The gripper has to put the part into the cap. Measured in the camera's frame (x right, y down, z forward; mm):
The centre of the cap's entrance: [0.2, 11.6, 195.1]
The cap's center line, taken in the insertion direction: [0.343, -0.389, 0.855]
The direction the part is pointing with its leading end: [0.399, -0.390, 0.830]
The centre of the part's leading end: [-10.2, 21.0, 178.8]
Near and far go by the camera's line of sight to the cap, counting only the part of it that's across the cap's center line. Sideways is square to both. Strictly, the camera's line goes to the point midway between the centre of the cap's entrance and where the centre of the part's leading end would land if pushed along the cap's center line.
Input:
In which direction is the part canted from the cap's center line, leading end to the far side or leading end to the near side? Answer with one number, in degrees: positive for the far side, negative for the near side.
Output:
-2
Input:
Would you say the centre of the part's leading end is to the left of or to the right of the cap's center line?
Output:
left
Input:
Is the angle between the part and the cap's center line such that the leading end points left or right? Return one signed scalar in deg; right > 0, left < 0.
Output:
+3
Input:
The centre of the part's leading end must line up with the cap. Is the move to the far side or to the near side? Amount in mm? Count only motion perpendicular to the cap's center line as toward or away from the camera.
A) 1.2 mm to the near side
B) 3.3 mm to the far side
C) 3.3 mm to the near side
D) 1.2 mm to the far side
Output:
C
